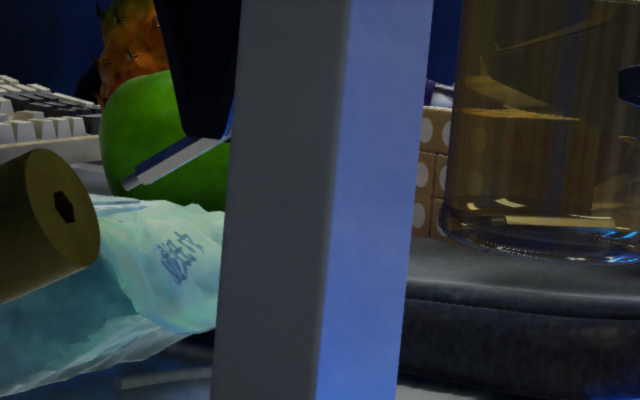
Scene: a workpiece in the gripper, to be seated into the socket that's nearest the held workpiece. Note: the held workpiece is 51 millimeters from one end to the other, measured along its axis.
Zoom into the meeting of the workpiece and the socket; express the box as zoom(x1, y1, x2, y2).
zoom(0, 70, 230, 300)
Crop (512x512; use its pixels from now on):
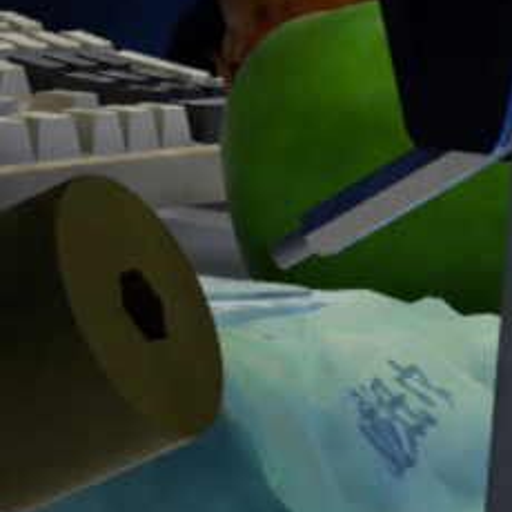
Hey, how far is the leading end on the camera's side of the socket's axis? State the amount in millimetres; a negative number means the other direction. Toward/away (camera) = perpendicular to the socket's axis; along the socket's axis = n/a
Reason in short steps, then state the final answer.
Leading end at (277, 257), socket at (142, 304)
Gap along the axis ≈ 14.3 mm
Pushed straight in, it lands at (159, 310)
Its miss has a component of 13.0 px farther from the camera
Scale that way ≈ 4.42 px/mm
Offset = 13.0 / 4.42 = 2.9 mm
Final answer: -2.9
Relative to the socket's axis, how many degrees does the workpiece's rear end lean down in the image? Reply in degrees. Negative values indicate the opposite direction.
-5
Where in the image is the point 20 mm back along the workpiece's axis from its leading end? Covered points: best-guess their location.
(434, 166)
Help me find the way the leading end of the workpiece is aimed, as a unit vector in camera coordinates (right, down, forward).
[-0.82, 0.45, 0.36]
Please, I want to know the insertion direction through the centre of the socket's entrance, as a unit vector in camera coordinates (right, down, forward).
[-0.88, 0.38, 0.29]
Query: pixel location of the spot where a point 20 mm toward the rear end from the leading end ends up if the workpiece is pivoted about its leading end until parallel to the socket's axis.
(447, 180)
